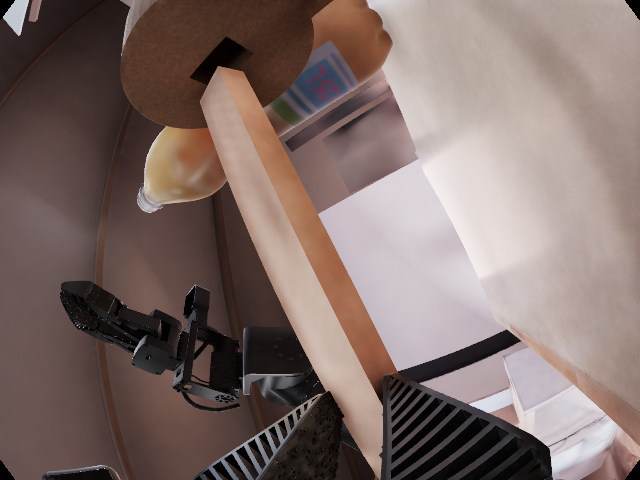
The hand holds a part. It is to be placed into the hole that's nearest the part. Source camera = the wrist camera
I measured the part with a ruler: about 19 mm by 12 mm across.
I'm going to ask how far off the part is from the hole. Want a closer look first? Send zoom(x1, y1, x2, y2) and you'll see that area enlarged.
zoom(110, 0, 370, 260)
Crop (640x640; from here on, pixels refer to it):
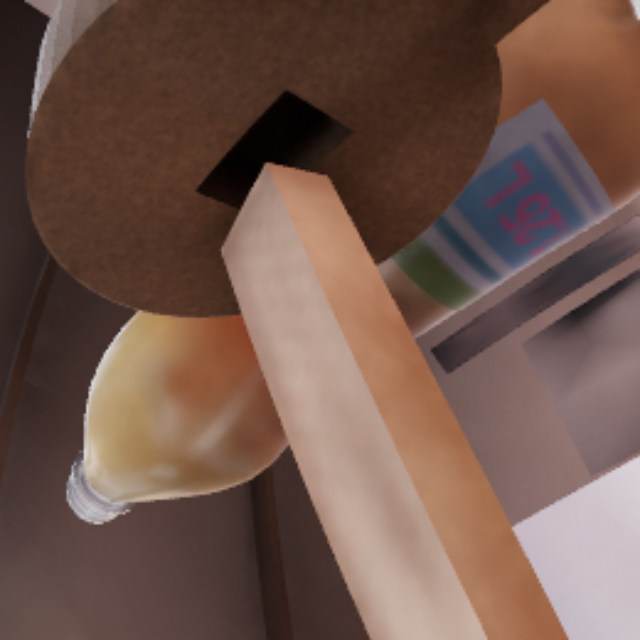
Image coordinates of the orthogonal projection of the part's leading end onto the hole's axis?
(276, 165)
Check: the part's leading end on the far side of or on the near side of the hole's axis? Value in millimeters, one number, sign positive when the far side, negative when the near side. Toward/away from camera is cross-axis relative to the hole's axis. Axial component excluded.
+10
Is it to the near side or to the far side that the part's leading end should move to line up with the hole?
Near side
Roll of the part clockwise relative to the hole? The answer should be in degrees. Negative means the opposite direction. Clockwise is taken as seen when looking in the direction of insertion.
-14.0
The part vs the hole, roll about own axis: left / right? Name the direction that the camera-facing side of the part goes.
Left
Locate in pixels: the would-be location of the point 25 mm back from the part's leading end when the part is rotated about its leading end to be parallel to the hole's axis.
(307, 315)
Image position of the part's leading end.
(272, 212)
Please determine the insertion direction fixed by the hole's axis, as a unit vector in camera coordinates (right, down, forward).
[-0.40, -0.90, 0.15]
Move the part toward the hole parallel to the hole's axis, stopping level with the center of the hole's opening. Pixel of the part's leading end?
(270, 205)
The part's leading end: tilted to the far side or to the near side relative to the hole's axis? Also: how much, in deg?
Far side, 2.1°
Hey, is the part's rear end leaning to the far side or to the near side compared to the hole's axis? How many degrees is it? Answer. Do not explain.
Near side, 2.1°
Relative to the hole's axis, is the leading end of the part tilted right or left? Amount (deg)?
Left, 2.7°
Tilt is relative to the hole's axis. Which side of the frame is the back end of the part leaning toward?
Right
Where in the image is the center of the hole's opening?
(273, 159)
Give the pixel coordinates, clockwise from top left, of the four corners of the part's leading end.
(266, 162), (327, 176), (278, 257), (220, 250)
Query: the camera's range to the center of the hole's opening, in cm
11.6 cm
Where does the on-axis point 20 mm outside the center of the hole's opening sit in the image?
(301, 235)
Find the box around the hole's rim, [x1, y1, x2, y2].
[194, 89, 354, 220]
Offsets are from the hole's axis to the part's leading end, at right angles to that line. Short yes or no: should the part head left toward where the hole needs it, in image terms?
No
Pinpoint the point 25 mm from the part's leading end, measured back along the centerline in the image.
(313, 308)
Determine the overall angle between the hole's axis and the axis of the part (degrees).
3.4°
